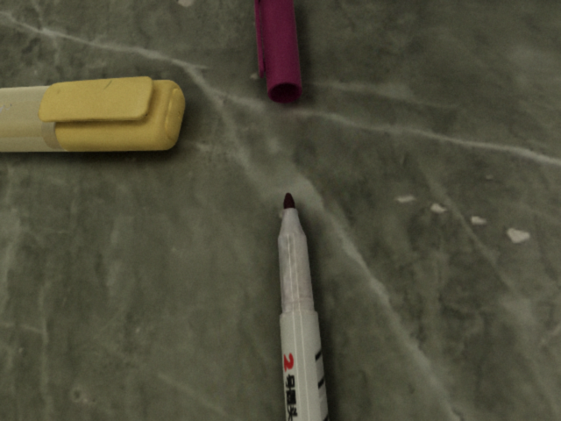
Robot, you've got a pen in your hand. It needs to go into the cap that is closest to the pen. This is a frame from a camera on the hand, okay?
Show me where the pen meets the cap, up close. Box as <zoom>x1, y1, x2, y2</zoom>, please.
<zoom>150, 40, 450, 340</zoom>
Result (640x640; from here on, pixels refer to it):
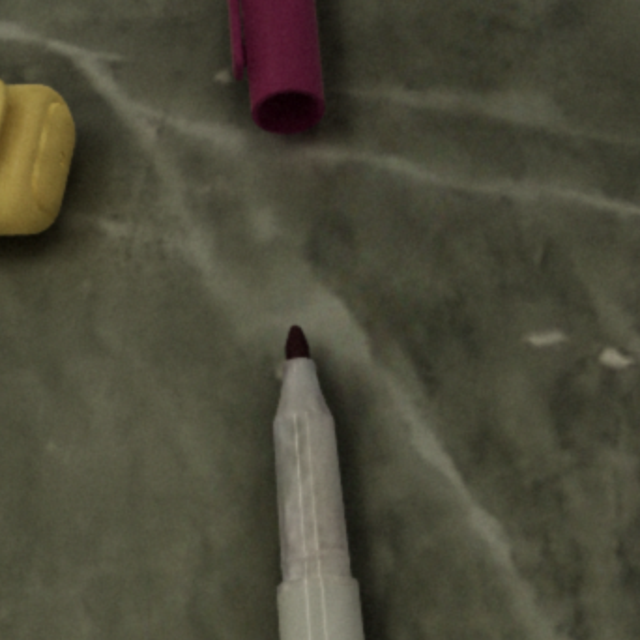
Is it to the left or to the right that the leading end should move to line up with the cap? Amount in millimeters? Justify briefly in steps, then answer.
Leading end at (295, 326), cap at (288, 112)
Gap along the axis ≈ 33.7 mm
Pushed straight in, it lands at (276, 121)
Its miss has a component of 12.4 px to the left
Scale that way ≈ 6.79 px/mm
Offset = 12.4 / 6.79 = 1.8 mm
Final answer: right, 1.8 mm
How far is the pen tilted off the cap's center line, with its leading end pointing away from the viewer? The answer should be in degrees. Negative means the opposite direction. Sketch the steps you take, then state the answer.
If it were straight, the pen would be seen about 64° from end-on
It's seen about 65° from end-on
Its rear end leans 65 - 64 = 1° away from the viewer, so its leading end points toward the viewer
Final answer: -1
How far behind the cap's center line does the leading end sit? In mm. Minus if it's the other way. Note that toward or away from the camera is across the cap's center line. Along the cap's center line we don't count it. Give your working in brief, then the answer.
Leading end at (295, 326), cap at (288, 112)
Gap along the axis ≈ 33.7 mm
Pushed straight in, it lands at (276, 121)
Its miss has a component of 6.9 px away from the viewer
Scale that way ≈ 4.15 px/mm
Offset = 6.9 / 4.15 = 1.7 mm
Final answer: +1.7
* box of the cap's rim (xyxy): [256, 92, 320, 132]
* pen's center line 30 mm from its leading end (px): (313, 543)
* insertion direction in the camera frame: [-0.07, -0.91, 0.40]
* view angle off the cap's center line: 53°
